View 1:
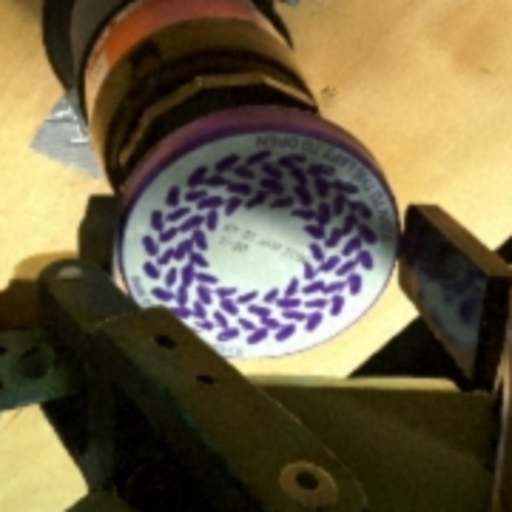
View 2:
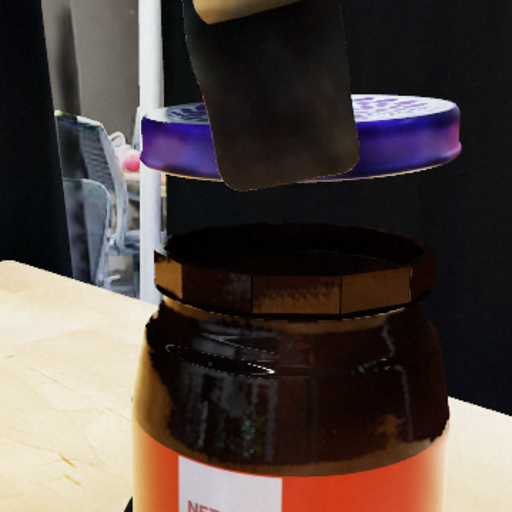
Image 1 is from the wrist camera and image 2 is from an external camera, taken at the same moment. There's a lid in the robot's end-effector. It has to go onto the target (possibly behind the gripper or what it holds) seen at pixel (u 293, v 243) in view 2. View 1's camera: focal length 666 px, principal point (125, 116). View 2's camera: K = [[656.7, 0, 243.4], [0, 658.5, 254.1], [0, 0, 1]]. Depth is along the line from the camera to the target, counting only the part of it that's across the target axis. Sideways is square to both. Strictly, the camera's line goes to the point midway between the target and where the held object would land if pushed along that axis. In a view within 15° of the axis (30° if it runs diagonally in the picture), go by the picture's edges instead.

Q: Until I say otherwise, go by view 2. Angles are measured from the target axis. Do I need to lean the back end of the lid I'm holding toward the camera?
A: No.

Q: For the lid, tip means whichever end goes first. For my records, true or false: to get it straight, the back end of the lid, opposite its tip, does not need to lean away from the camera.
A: False

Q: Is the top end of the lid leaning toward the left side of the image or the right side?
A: Left side

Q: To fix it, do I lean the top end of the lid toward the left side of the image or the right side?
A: Right side

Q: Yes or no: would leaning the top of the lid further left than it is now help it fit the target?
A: no
